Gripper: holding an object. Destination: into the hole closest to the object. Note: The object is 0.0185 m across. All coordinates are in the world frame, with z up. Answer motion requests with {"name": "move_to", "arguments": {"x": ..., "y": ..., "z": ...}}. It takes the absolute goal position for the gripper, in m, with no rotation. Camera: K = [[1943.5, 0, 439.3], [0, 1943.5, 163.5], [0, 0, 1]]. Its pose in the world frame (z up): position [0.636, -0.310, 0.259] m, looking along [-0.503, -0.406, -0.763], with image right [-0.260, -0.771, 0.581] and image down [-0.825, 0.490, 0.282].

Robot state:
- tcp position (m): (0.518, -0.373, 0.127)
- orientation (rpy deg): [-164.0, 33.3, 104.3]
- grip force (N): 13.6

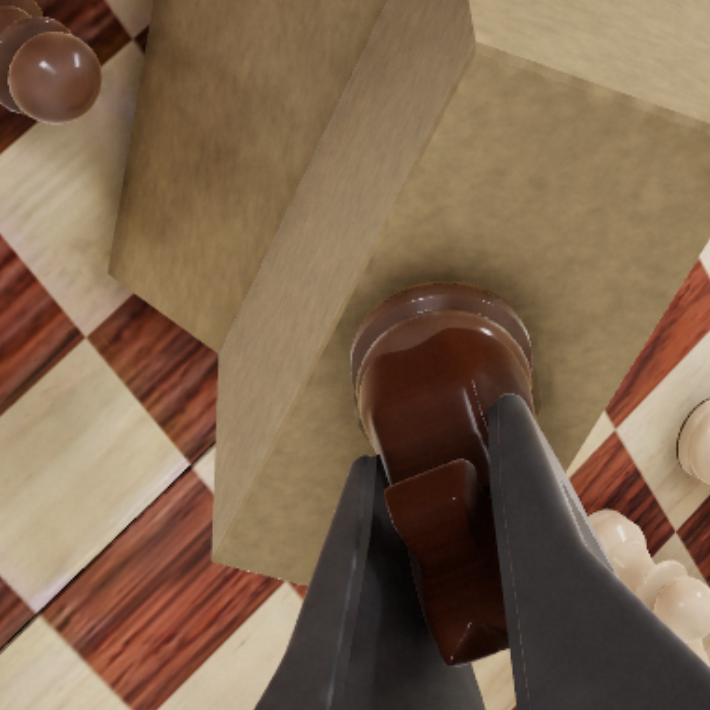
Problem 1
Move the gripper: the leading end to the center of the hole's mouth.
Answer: {"name": "move_to", "arguments": {"x": 0.510, "y": -0.374, "z": 0.124}}

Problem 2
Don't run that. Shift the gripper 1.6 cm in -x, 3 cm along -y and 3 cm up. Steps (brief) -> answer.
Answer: Now at (0.518, -0.373, 0.127)
Move by (-0.016, -0.030, 0.030)
x: 0.518 - 0.016 = 0.502
y: -0.373 - 0.030 = -0.403
z: 0.127 + 0.030 = 0.157
=> {"name": "move_to", "arguments": {"x": 0.502, "y": -0.403, "z": 0.157}}
